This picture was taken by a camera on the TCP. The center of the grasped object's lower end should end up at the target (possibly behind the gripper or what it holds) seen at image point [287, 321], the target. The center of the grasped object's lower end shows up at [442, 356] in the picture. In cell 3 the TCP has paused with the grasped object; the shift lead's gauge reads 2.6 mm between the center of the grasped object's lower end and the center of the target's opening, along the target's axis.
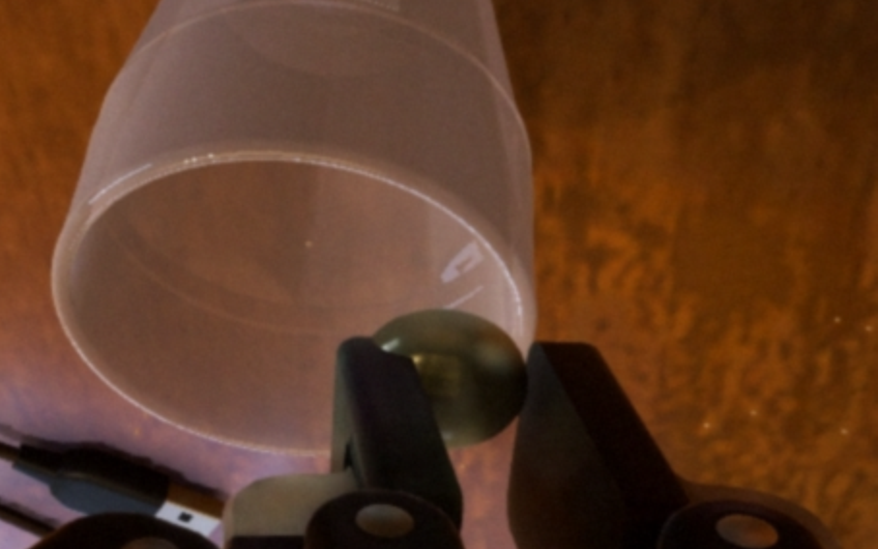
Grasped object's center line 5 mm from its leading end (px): [440, 391]
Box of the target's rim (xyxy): [68, 163, 516, 449]
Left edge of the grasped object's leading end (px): [362, 347]
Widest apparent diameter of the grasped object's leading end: 160 px
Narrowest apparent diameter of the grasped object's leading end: 111 px
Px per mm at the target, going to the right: 9.6
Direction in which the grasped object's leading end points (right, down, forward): [0.18, -0.72, 0.67]
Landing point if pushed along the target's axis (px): [444, 336]
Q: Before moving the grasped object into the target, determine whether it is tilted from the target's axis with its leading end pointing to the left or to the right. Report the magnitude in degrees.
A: 0°
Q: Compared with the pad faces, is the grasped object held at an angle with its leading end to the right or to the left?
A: Right
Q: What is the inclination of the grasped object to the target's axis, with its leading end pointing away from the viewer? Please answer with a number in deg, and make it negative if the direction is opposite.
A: +6
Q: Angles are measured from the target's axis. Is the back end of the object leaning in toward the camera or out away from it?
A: toward
